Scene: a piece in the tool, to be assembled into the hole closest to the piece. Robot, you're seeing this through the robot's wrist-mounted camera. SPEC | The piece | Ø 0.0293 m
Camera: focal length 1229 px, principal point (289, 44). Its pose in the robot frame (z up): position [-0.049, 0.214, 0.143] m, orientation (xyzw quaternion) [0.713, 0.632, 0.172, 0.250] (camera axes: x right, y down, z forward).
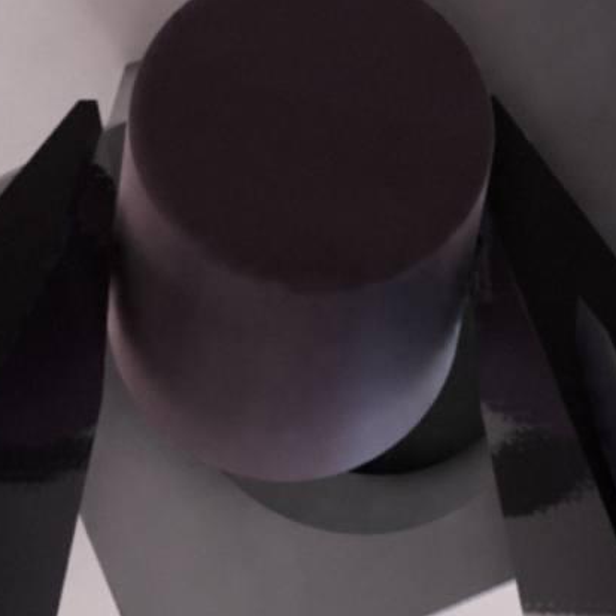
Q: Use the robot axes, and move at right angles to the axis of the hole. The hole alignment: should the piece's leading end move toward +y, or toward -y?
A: +y
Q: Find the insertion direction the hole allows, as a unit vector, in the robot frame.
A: [0.65, 0.00, -0.76]
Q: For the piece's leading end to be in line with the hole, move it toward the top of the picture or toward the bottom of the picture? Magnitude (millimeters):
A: 4.0 mm down
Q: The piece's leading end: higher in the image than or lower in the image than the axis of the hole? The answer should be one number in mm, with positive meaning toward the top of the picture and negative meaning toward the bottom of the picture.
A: 4.0
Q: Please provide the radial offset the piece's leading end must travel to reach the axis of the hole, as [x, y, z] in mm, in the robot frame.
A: [3.3, 4.9, 2.8]
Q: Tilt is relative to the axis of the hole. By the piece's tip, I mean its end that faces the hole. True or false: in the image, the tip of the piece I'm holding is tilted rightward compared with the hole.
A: False
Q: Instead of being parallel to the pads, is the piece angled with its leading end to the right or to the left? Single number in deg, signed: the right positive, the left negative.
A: -5.5
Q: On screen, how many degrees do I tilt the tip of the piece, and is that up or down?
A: 23.8°, up
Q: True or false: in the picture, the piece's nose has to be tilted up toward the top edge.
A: True
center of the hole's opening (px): (355, 335)
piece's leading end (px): (284, 296)
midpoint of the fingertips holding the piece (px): (289, 151)
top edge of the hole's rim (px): (354, 142)
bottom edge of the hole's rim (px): (356, 534)
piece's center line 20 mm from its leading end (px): (298, 205)
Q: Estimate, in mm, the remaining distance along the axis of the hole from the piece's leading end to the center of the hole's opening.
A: Unclear from nearly end-on: roughly 0 to 9 mm. A look from the side would help.
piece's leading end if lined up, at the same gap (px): (346, 347)
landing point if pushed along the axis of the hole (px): (296, 288)
